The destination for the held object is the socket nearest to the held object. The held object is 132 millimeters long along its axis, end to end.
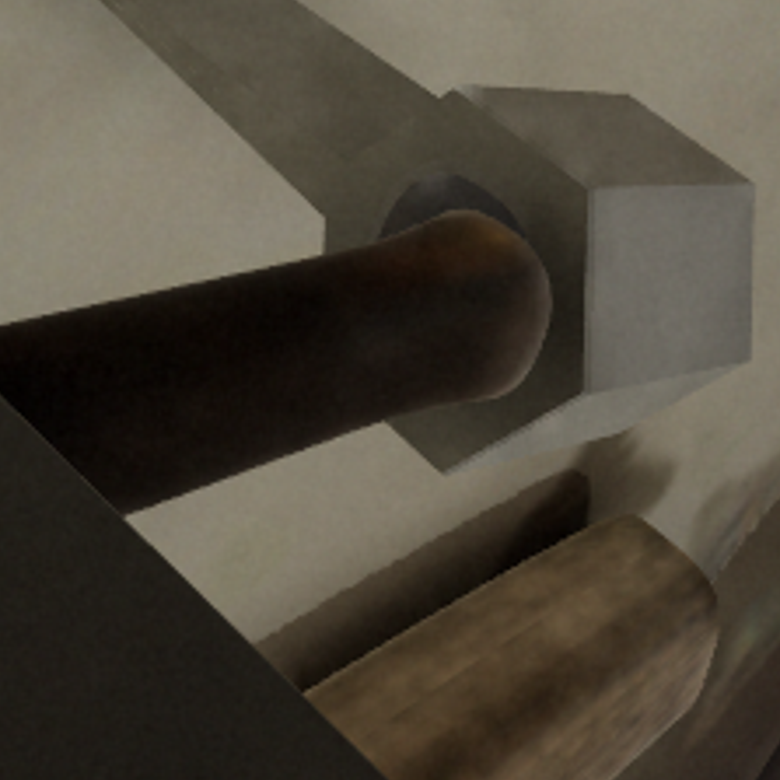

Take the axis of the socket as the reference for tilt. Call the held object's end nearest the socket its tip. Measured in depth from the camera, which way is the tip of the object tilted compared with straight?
Away from the camera

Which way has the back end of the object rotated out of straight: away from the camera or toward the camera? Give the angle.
Toward the camera, 2.5°

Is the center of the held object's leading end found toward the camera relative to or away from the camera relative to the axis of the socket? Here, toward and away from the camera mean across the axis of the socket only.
Toward

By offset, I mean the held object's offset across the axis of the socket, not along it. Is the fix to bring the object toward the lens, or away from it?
Away from the lens, 6.9 mm.

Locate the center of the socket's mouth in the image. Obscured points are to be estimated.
(447,279)

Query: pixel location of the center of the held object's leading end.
(483,300)

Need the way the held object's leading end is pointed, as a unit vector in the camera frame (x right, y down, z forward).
[0.48, -0.01, 0.88]

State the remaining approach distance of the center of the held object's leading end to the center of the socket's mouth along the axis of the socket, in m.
0.0053 m

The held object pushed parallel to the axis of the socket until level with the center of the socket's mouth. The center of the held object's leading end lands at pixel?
(531,295)

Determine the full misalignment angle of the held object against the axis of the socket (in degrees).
6.1 deg
